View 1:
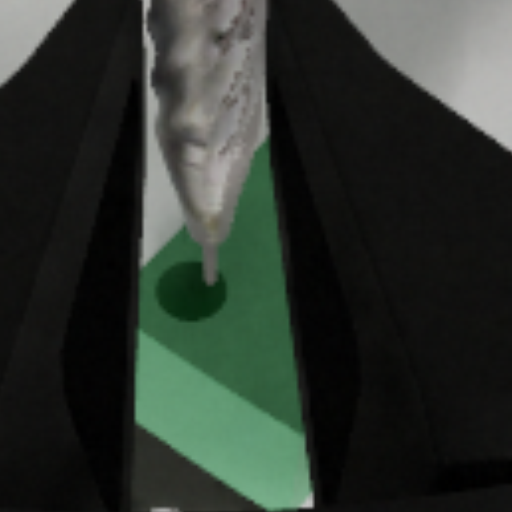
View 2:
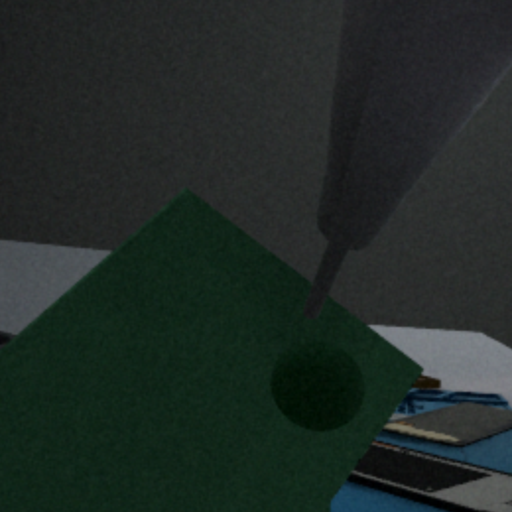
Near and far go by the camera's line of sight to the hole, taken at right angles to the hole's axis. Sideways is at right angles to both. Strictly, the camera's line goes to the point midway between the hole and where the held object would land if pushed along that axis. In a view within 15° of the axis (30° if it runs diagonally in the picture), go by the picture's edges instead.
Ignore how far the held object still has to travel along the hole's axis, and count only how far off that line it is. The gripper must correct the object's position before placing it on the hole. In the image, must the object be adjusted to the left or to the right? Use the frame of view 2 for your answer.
To the right
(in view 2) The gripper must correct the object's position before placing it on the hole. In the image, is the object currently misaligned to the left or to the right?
To the left
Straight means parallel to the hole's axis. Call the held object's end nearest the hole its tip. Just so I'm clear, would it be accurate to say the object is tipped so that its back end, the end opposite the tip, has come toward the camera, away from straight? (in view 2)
No
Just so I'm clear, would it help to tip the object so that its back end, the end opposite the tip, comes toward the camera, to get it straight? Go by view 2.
Yes
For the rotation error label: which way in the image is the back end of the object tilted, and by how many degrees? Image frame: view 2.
Left, 2.3°
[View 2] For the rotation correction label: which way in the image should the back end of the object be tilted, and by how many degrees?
Right, 2.3°
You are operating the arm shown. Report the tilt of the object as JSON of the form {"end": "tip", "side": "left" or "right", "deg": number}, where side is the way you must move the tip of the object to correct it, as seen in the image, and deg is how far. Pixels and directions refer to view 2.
{"end": "tip", "side": "left", "deg": 2.3}
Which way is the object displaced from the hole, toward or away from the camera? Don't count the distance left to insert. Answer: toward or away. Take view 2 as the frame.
away
